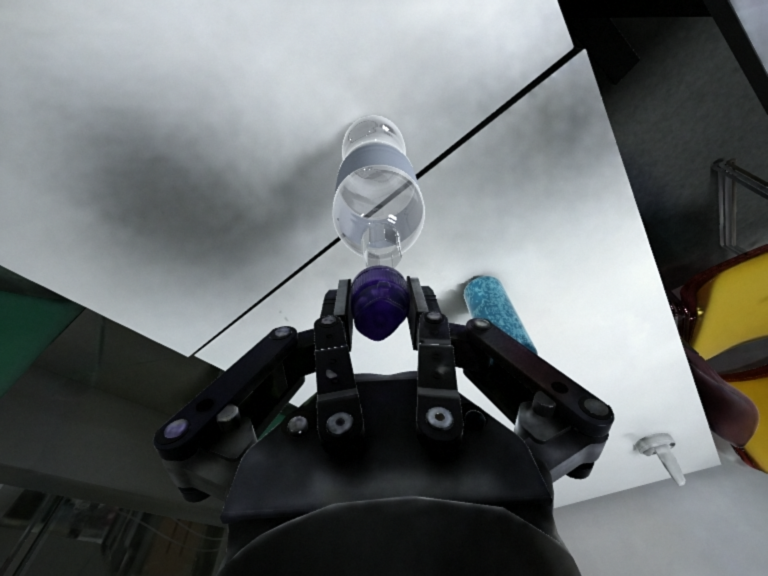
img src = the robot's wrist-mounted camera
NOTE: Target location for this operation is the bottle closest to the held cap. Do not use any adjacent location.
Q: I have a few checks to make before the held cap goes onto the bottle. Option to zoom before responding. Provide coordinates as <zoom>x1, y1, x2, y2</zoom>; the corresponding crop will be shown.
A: <zoom>300, 200, 450, 350</zoom>
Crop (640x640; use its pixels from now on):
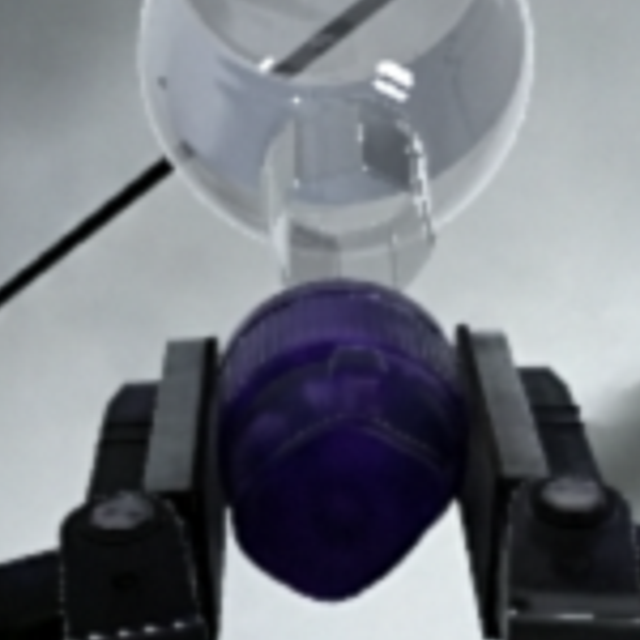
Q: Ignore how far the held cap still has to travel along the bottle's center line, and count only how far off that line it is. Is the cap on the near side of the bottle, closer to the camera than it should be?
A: Yes
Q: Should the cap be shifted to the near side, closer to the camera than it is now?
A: No
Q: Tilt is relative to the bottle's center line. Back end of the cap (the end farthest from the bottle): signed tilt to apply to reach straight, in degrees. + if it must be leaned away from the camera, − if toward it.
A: 11°
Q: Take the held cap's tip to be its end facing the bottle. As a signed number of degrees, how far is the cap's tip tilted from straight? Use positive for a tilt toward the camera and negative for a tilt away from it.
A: -11°
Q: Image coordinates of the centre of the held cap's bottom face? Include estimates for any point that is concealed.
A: x=338, y=391
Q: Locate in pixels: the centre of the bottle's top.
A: x=348, y=239
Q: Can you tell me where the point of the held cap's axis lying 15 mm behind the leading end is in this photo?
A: x=341, y=452
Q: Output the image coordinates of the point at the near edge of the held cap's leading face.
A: x=330, y=277
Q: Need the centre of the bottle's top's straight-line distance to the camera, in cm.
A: 21.2 cm
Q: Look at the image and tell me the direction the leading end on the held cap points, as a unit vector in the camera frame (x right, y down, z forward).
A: [-0.04, -0.48, 0.88]
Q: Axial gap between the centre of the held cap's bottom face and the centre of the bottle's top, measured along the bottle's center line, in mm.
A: 39.1 mm
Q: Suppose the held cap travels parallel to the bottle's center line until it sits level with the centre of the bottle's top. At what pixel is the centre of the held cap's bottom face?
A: x=328, y=223
